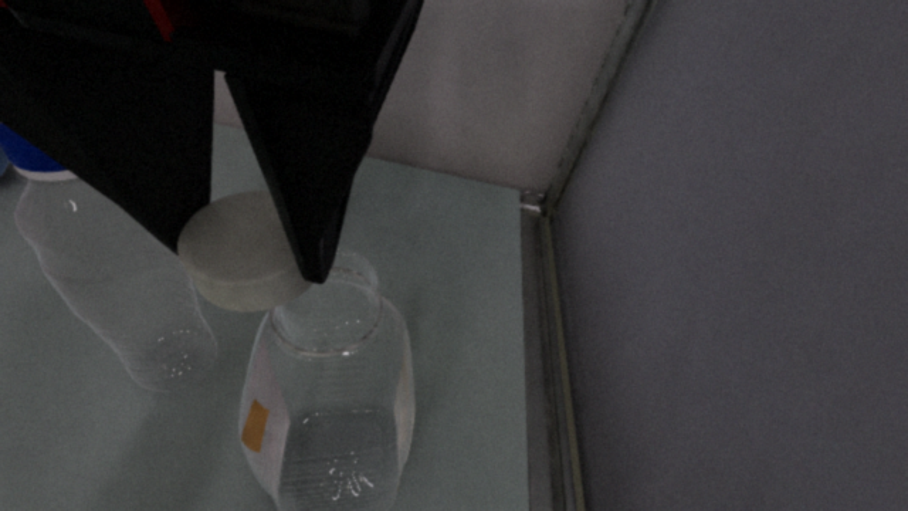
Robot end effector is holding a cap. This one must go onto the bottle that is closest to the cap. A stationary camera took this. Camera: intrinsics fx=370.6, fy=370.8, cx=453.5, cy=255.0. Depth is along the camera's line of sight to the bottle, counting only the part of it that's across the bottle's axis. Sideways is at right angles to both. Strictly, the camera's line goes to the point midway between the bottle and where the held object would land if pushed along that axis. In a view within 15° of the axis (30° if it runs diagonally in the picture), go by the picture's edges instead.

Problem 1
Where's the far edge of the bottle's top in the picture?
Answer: (317, 246)
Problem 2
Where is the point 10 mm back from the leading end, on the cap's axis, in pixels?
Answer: (255, 242)
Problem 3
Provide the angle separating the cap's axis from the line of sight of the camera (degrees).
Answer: 41°
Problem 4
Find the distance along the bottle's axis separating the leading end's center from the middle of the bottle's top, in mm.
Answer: 2.9 mm
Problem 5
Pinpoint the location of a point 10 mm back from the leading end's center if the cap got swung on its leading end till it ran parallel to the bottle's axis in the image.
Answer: (257, 241)
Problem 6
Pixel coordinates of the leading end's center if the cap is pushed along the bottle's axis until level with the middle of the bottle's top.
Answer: (263, 266)
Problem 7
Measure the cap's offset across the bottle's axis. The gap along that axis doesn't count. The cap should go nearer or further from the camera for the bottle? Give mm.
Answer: Nearer, 12.0 mm.
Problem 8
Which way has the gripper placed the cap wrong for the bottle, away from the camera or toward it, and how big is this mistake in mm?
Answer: Away from the camera, 12.0 mm.
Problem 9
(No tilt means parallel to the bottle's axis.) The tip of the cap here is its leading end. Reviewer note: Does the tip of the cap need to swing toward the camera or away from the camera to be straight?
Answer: The tip needs to swing 4° toward the camera.
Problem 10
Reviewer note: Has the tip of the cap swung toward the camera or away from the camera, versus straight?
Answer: The tip has swung 4° away from the camera.
